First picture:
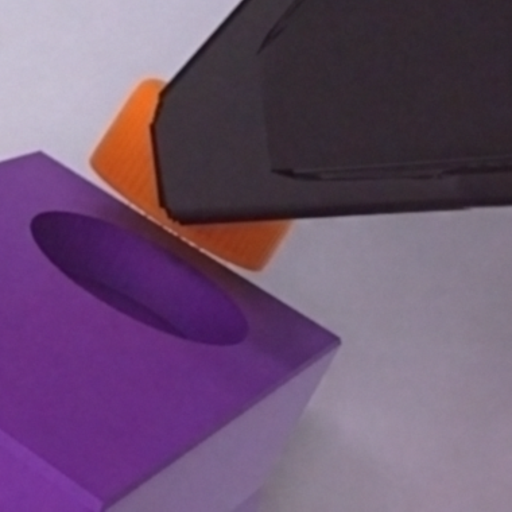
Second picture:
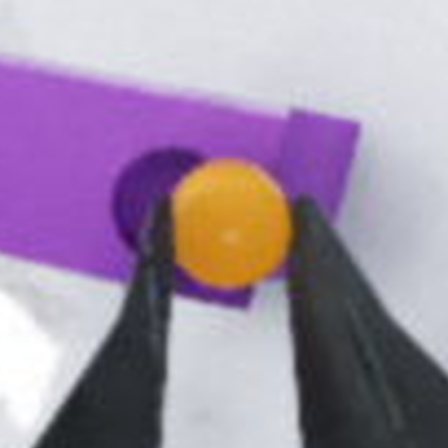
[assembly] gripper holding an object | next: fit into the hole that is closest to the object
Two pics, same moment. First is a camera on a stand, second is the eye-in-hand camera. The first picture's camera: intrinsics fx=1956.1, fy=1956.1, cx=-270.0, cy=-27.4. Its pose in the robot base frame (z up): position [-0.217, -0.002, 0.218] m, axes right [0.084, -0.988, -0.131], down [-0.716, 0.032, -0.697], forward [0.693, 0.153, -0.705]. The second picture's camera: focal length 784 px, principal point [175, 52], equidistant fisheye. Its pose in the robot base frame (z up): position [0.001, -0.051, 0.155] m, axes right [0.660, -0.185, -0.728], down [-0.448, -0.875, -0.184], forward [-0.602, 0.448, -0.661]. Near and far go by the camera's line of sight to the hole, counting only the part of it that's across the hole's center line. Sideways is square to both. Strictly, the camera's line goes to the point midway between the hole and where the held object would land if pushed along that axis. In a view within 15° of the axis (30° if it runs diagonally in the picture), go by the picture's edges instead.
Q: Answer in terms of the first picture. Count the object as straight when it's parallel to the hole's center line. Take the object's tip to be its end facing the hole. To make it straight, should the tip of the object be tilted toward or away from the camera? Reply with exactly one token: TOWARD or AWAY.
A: AWAY

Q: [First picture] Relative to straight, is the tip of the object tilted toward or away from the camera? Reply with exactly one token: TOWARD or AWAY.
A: TOWARD

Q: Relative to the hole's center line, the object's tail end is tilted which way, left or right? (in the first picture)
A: right

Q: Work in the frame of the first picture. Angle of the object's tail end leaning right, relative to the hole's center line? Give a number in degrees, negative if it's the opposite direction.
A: 5

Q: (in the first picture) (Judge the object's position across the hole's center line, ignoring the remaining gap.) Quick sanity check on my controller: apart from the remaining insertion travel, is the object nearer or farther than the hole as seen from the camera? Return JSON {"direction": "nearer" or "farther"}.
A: {"direction": "farther"}

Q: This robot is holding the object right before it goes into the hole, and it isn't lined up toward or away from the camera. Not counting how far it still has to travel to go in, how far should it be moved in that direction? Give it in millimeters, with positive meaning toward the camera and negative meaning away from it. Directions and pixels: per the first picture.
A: +10.6 mm
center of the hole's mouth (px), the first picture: [138, 275]
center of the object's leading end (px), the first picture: [174, 215]
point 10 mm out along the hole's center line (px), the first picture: [183, 190]
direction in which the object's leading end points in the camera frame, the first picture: [-0.50, 0.85, 0.16]
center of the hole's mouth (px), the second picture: [173, 209]
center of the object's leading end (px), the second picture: [227, 214]
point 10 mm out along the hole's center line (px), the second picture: [163, 222]
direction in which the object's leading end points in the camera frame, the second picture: [0.01, -0.12, 0.99]
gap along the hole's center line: 4.1 mm
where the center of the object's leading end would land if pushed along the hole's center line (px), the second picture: [229, 209]
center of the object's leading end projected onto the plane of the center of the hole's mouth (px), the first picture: [157, 248]
